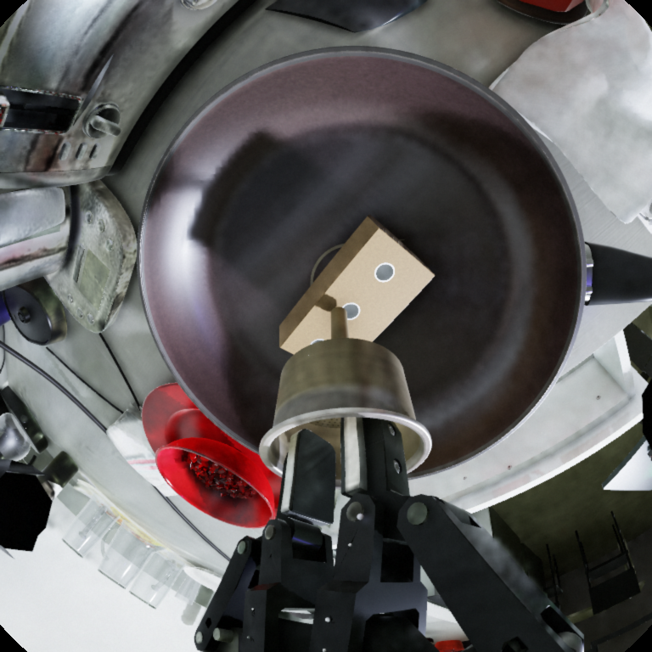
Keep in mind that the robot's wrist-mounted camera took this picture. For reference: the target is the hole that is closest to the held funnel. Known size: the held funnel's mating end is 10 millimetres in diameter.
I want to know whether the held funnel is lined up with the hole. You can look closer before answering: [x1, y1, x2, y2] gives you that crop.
[280, 280, 380, 380]
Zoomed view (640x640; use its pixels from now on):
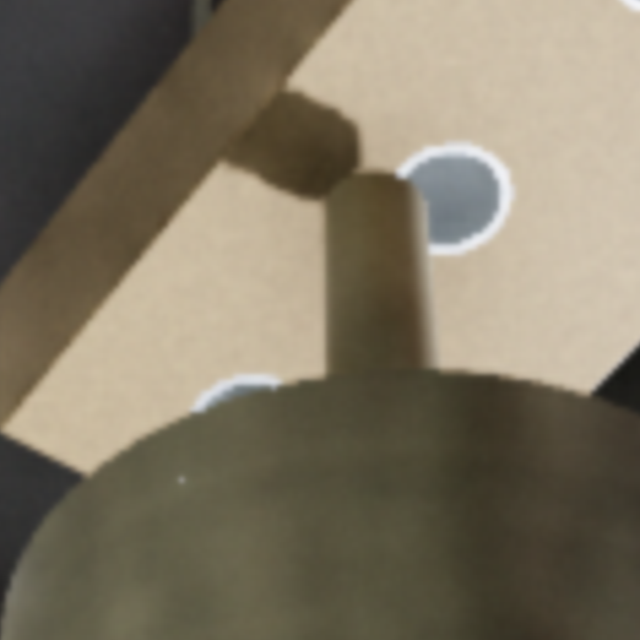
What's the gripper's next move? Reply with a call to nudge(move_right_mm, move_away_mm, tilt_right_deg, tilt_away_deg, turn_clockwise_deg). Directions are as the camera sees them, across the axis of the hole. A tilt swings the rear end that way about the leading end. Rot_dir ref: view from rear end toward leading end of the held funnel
nudge(7.2, 4.7, 8, -1, 0)
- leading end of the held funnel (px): (374, 212)
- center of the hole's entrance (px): (447, 200)
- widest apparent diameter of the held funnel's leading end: 104 px
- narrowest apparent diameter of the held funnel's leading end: 83 px
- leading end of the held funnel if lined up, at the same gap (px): (457, 227)
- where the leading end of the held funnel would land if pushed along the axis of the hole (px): (366, 186)
